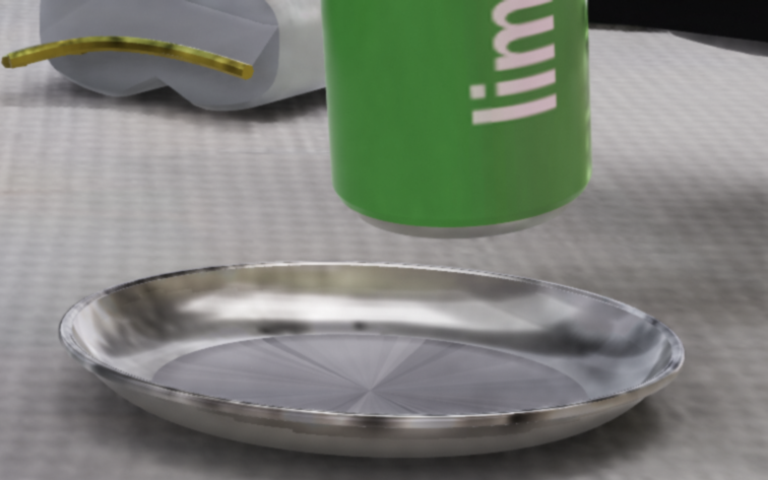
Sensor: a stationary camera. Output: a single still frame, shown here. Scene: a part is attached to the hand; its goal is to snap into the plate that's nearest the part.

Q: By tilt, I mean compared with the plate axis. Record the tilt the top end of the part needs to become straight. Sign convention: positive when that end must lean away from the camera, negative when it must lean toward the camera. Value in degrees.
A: 9°

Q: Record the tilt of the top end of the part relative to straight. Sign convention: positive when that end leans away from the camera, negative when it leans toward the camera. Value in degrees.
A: -9°

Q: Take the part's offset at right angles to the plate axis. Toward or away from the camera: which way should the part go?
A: Toward the camera

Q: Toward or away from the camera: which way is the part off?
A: Away from the camera

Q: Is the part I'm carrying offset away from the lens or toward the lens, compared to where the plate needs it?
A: It's offset away from the lens.

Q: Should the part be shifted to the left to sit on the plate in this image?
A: Yes

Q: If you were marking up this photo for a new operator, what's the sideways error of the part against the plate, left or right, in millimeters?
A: Right, 18 mm

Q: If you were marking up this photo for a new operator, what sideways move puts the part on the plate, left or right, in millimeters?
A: Left, 18 mm

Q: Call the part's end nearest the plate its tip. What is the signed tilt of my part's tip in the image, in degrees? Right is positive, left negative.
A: 5°
